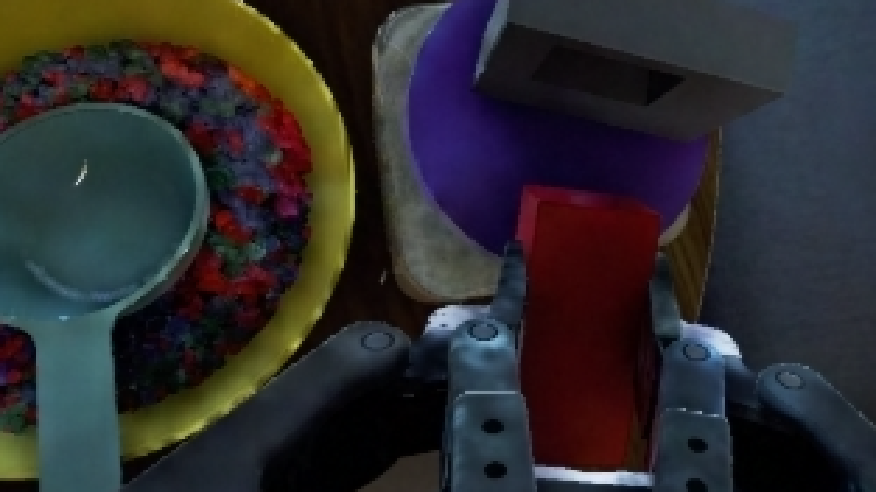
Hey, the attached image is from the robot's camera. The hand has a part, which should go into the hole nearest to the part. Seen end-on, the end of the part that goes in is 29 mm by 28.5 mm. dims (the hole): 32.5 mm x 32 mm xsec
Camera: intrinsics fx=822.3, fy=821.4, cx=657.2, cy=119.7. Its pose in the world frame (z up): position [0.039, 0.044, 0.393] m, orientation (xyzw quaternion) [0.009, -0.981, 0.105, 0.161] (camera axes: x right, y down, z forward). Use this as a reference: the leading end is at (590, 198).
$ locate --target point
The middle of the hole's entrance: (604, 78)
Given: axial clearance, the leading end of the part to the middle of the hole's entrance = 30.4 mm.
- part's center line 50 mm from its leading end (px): (558, 401)
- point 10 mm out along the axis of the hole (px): (597, 116)
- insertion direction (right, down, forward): [0.15, -0.95, 0.26]
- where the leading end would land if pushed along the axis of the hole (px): (611, 79)
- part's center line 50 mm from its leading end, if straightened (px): (551, 415)

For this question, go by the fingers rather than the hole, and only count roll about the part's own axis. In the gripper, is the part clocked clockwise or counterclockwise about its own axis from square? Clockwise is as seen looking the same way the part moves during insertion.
clockwise

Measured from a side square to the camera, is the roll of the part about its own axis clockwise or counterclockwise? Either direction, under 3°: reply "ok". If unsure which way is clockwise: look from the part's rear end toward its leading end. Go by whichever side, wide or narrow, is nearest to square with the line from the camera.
clockwise

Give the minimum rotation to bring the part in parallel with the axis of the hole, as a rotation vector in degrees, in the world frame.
[15, -3, -5]

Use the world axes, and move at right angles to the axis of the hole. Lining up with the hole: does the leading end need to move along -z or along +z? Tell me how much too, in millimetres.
-z, 0.5 mm

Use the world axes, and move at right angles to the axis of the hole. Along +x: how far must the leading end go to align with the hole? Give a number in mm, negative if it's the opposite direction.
1.6

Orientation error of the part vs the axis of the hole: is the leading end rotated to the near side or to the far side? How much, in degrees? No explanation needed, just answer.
near side, 16°

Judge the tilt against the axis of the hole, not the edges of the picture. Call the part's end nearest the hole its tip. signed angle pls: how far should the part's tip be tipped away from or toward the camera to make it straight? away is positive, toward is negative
+16°

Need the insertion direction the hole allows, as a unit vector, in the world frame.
[-0.18, -0.98, 0.00]

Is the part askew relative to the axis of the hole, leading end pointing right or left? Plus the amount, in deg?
left, 1°

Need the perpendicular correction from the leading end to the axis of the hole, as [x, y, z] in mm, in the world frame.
[1.6, -0.3, -0.5]
